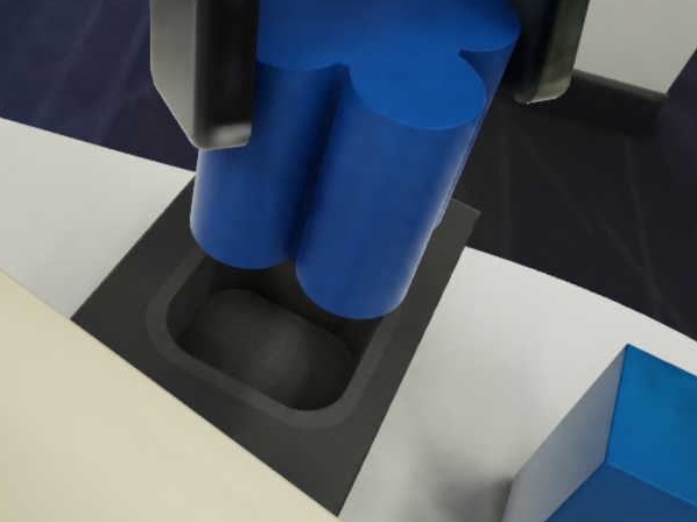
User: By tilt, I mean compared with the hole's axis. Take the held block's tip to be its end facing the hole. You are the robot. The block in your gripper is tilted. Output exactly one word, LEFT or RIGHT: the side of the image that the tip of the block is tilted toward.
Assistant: RIGHT
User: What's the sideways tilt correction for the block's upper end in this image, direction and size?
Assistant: Right, 3°
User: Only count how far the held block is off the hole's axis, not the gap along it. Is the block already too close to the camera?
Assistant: Yes
